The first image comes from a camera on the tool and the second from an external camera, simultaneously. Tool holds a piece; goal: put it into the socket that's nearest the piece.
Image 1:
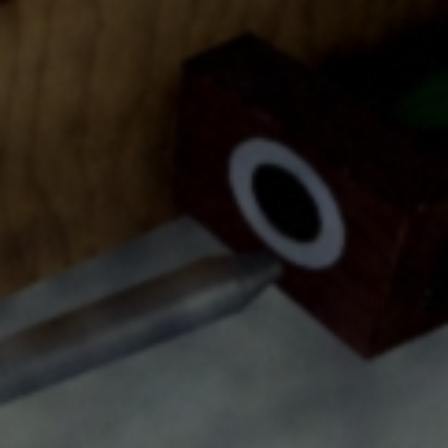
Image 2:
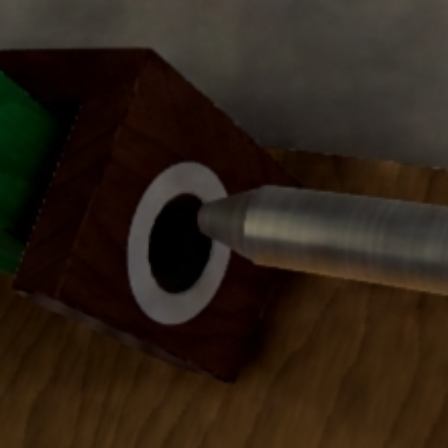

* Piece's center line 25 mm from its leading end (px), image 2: x=408, y=245
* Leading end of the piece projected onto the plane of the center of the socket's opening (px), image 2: x=153, y=209
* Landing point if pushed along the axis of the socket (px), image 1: x=324, y=241
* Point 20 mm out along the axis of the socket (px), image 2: x=316, y=269
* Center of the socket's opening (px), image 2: x=181, y=243
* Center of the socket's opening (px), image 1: x=285, y=202

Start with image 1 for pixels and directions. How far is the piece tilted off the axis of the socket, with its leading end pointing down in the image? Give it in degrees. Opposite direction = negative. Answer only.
3

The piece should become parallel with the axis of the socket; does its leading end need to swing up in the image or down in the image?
Up

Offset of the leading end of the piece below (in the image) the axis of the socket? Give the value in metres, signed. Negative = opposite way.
0.0072

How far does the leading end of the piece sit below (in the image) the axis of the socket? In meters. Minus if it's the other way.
0.0072
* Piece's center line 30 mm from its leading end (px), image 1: x=77, y=341
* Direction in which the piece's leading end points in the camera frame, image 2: [-0.83, -0.19, 0.53]
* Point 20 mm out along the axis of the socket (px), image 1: x=164, y=257
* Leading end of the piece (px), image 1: x=276, y=263

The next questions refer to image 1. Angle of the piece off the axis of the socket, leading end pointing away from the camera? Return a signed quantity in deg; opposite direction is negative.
-6

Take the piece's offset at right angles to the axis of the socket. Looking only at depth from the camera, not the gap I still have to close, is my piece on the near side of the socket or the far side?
It's on the near side.

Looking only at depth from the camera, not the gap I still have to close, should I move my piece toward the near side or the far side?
Toward the far side.
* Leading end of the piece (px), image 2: x=203, y=217

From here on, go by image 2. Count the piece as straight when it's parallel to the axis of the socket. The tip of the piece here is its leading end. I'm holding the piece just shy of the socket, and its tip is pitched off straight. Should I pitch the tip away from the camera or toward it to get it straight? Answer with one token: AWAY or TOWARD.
AWAY

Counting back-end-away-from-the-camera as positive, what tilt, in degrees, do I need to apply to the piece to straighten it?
-6 degrees
